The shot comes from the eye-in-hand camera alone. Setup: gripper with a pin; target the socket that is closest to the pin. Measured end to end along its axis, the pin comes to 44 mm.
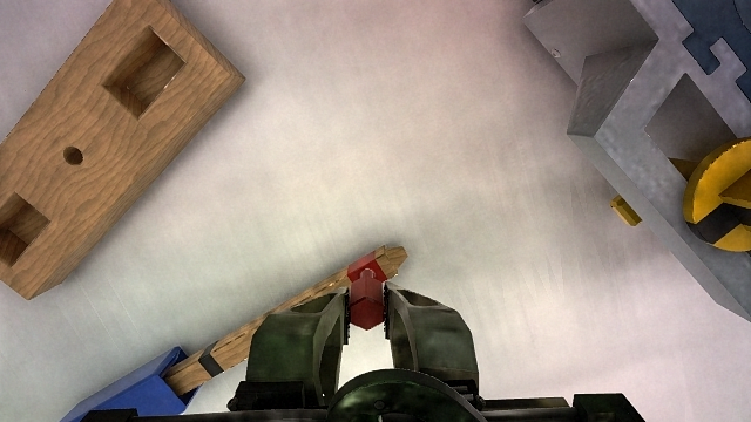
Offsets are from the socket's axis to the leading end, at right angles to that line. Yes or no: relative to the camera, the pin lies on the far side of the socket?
No
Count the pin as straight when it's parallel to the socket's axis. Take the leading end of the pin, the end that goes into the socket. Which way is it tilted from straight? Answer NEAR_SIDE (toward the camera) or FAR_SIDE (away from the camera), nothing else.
NEAR_SIDE
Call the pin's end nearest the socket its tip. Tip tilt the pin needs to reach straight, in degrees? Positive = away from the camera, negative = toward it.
+4°
